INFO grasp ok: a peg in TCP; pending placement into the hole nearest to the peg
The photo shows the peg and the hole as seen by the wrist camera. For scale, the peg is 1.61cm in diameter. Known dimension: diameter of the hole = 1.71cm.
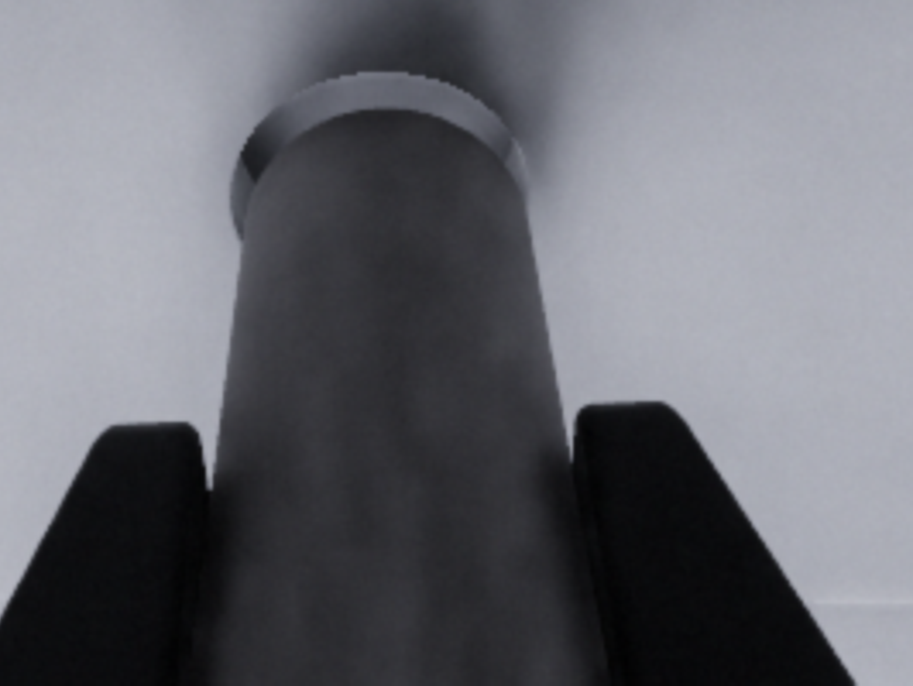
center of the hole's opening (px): [380, 199]
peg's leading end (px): [386, 235]
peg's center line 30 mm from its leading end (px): [395, 574]
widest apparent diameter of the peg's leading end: 284 px
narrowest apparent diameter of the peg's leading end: 255 px
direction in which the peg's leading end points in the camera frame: [0.03, -0.28, 0.96]
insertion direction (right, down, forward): [-0.01, -0.44, 0.90]
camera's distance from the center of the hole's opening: 11.3 cm
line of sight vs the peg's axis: 27.6°
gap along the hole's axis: 3.3 mm
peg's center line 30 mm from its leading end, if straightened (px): [415, 670]
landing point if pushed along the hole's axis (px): [384, 200]
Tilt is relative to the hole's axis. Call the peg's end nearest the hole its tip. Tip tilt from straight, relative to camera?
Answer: 9.9° away from the camera.
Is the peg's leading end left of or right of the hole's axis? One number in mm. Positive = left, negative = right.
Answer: -0.2
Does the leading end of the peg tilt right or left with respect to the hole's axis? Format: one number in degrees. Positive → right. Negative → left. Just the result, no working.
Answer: 1.1
